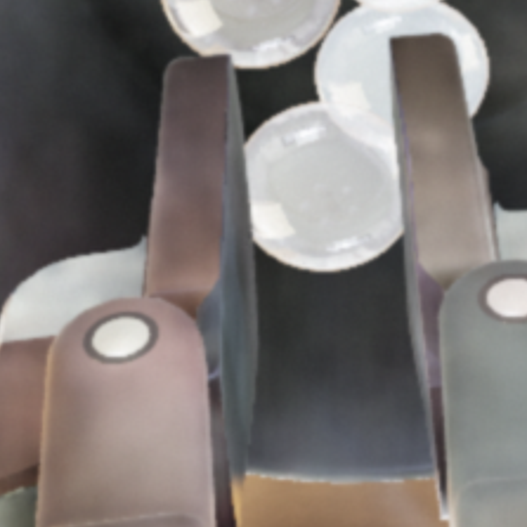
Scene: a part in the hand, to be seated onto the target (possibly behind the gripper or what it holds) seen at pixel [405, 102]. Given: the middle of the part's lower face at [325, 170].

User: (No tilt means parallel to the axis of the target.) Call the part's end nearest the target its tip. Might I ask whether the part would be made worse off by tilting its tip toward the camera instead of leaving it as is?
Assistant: No
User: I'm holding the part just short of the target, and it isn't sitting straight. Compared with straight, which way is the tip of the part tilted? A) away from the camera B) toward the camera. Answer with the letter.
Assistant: A
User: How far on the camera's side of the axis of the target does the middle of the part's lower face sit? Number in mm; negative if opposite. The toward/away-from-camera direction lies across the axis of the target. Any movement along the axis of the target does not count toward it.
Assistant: -3.2
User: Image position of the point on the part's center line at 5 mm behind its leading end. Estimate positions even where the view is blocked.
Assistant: [326, 195]
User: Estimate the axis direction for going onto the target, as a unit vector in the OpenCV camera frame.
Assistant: [-0.07, -0.53, 0.84]
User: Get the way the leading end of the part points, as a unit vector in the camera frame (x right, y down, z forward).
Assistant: [-0.07, -0.43, 0.90]
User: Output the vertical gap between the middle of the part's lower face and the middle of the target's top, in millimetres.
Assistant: 6.5 mm
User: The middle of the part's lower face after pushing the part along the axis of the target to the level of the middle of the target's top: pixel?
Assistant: [323, 133]
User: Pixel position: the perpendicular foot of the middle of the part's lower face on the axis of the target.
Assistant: [410, 138]
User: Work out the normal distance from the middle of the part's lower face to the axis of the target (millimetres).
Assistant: 9.7 mm
